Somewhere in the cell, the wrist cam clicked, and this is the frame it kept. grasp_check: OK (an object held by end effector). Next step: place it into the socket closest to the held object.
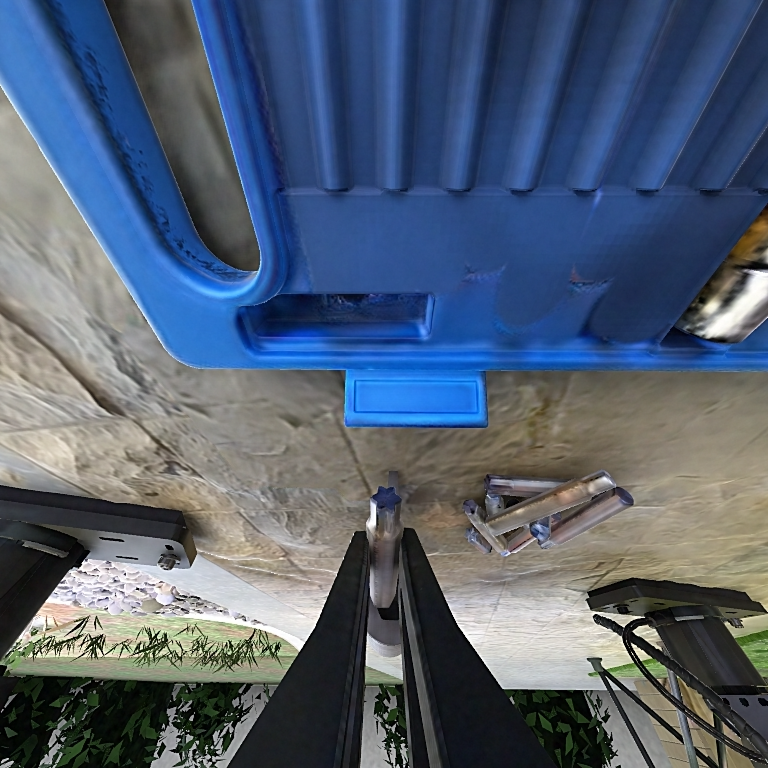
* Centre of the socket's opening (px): [390, 601]
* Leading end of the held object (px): [382, 594]
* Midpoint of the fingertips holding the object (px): [384, 540]
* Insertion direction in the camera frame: [0.00, 0.76, 0.65]
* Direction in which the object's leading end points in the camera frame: [-0.02, 0.80, 0.60]
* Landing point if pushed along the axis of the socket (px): [382, 594]
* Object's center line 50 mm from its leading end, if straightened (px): [381, 552]

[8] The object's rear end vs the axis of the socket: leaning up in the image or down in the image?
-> Up

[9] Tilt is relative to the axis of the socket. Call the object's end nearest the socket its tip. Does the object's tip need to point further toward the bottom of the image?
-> No

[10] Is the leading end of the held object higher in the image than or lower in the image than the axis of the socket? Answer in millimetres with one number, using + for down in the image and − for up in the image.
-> -2.1

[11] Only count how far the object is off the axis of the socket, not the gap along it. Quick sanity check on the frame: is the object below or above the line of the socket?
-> Above
